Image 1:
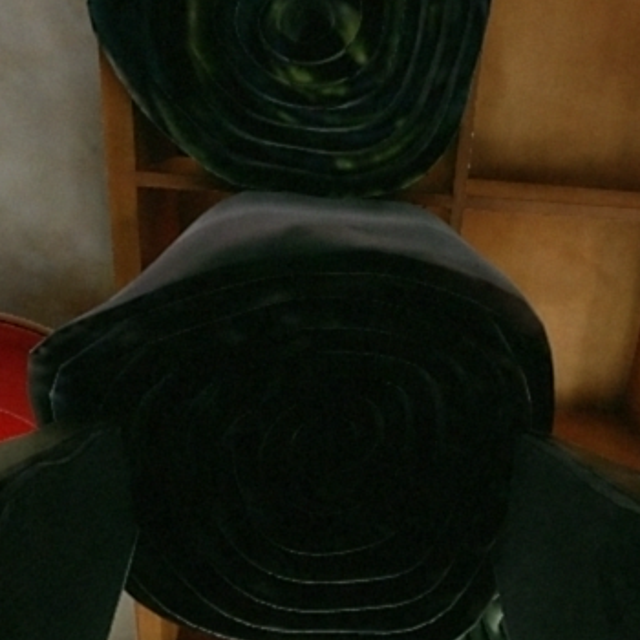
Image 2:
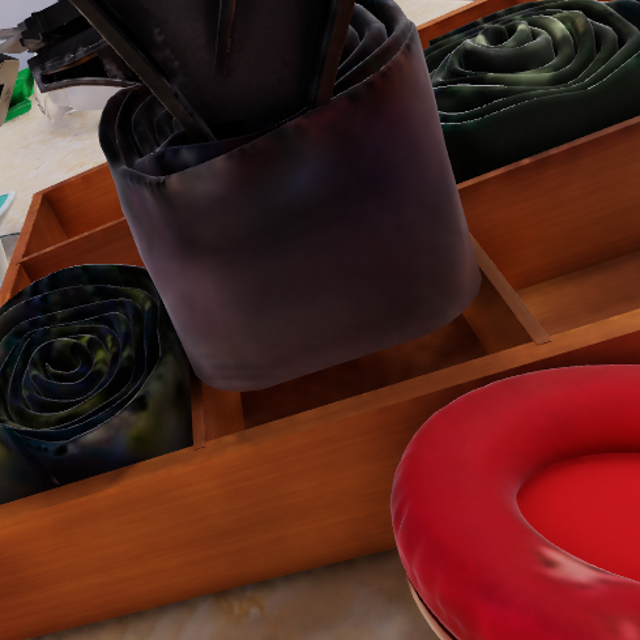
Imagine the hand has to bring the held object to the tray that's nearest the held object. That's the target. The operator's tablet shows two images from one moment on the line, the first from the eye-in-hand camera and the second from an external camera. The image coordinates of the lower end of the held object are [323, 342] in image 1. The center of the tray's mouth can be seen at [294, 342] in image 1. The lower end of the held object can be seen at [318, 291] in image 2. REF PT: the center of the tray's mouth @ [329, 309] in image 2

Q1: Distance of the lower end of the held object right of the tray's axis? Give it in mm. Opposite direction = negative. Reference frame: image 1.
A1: +7.9
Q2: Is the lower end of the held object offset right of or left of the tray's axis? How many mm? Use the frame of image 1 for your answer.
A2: 7.9 mm right
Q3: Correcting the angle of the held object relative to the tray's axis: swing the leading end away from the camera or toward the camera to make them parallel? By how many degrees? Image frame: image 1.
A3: 1° toward
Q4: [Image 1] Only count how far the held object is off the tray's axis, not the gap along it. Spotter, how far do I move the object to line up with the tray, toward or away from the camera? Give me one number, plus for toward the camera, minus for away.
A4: -1.8 mm
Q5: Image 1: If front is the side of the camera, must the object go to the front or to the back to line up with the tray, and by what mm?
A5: To the back, 1.8 mm.
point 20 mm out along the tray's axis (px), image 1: [290, 370]
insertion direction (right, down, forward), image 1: [-0.08, -0.35, 0.93]
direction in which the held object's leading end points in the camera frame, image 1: [-0.09, -0.34, 0.94]
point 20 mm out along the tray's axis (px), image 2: [308, 252]
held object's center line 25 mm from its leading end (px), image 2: [290, 221]
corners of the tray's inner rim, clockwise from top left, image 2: [193, 287], [431, 200], [534, 341], [204, 442]
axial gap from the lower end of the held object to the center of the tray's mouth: 2.0 mm
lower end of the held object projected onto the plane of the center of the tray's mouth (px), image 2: [320, 296]
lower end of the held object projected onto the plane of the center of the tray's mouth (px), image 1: [323, 339]
